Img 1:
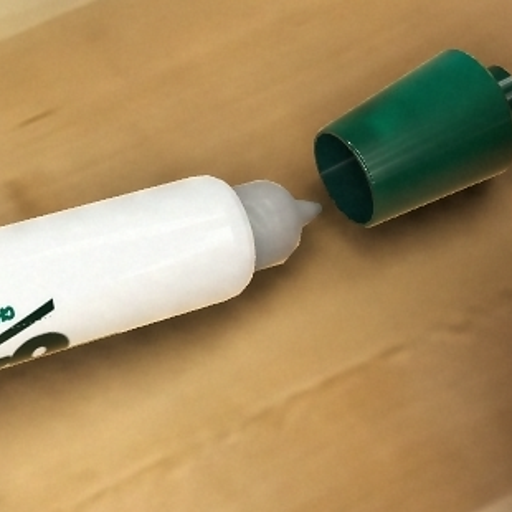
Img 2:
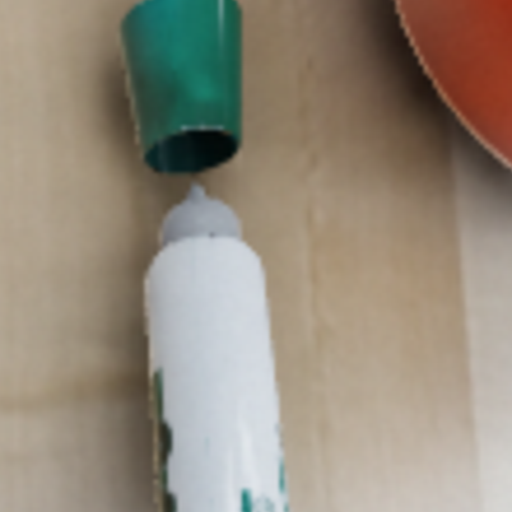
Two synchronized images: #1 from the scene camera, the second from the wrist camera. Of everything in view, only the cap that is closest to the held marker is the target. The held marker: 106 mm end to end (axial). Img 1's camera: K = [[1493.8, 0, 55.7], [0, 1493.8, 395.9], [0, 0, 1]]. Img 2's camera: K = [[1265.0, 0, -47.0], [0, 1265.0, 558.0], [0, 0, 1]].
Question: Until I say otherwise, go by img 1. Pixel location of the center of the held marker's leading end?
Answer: [319, 207]
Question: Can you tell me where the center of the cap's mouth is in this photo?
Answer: [343, 178]
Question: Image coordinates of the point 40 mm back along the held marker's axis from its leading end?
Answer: [60, 281]
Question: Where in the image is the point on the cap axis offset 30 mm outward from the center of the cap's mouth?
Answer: [158, 275]
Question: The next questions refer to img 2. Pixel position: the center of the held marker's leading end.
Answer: [195, 186]
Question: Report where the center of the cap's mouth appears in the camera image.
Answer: [191, 152]
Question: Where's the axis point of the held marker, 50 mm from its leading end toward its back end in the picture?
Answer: [220, 474]
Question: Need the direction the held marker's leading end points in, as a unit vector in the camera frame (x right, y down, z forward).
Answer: [0.01, -0.92, 0.39]
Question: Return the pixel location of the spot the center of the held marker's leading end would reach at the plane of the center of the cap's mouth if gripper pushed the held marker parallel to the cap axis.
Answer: [193, 159]
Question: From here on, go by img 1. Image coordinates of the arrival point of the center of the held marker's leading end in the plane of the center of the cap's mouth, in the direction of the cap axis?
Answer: [346, 193]
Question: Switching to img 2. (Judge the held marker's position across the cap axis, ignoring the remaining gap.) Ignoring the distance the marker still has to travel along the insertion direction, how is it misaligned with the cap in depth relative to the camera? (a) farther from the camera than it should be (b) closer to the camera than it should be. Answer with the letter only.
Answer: a
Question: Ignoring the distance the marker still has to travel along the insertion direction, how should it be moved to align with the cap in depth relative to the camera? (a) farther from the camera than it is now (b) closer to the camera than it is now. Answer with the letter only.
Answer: b
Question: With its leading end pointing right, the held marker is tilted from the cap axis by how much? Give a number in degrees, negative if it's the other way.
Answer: 0
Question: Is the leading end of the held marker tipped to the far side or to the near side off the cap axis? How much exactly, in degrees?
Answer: Far side, 13°
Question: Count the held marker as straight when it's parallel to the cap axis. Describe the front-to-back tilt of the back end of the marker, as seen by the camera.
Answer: Leaning toward the camera
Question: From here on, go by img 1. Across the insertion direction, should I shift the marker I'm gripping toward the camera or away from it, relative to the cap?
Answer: I should shift it toward the camera.
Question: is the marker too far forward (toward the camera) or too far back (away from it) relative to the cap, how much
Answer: too far back, 1.4 mm
